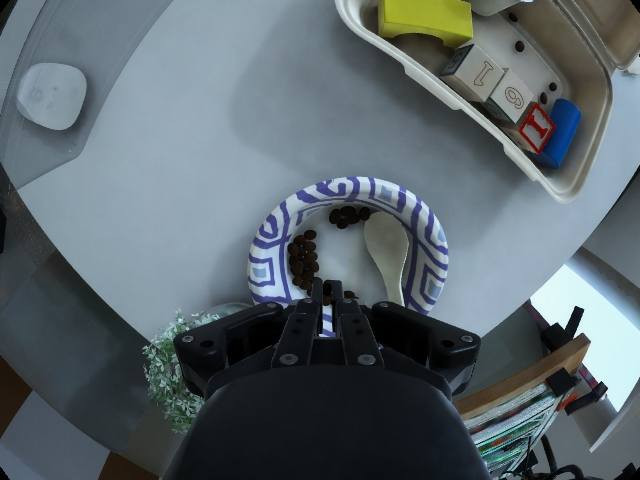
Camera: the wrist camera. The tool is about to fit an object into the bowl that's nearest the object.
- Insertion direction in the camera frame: [-0.01, -0.39, 0.92]
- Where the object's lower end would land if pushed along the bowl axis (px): [327, 282]
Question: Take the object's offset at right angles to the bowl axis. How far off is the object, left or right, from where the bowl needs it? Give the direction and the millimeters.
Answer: 17.3 mm left
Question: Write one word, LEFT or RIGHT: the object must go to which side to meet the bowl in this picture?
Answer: RIGHT
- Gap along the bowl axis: 7.2 mm
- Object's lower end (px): [327, 288]
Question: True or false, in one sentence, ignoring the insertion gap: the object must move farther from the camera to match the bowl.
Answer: True, it must move farther from the camera.
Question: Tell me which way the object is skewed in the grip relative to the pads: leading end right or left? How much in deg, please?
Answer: Can't tell exactly from this view: probably between 26° left and 7° right. A closer look or another angle would help.
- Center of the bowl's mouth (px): [351, 283]
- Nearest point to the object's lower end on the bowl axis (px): [352, 289]
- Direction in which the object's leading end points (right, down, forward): [-0.05, -0.14, 0.99]
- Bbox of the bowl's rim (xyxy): [259, 193, 438, 347]
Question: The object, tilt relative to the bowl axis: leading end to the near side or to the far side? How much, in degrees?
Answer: Can't tell exactly from this view: probably between 5° to the near side and 24° to the far side. A closer look or another angle would help.
